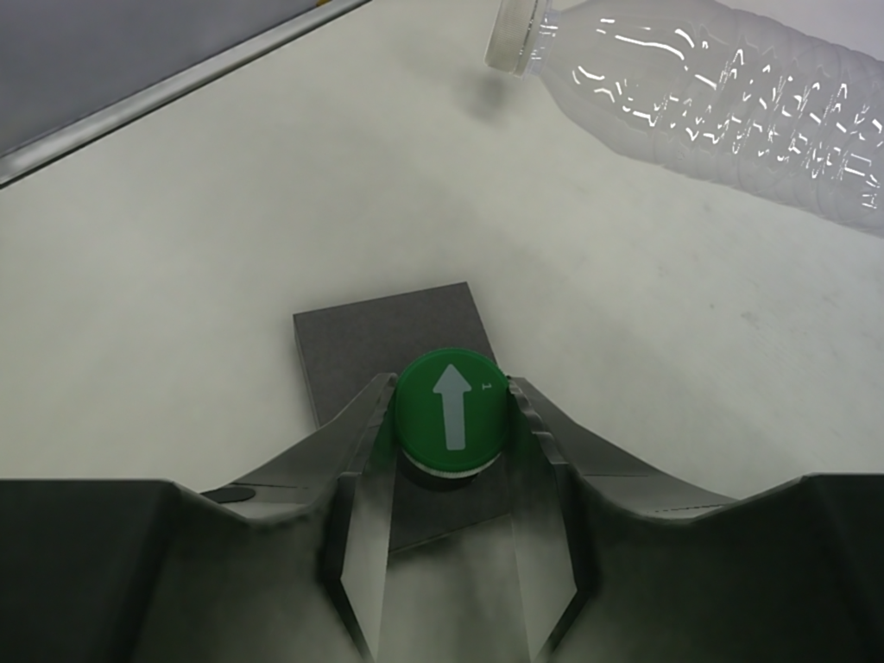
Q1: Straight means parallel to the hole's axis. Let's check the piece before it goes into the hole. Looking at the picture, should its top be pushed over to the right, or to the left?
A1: Right
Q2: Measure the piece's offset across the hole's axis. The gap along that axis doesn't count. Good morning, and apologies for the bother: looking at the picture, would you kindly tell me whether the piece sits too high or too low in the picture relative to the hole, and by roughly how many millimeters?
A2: Too low, by 2.5 mm
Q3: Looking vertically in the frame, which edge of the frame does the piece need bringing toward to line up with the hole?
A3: The top edge
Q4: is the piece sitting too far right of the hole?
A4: no
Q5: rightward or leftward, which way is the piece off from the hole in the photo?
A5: leftward
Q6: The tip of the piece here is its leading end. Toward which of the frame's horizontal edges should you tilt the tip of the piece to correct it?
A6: Toward the bottom edge
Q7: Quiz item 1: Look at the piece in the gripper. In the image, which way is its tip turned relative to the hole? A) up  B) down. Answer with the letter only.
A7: A
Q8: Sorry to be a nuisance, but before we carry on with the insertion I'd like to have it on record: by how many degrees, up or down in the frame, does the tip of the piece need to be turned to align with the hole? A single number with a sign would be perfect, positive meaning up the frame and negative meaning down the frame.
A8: -7°
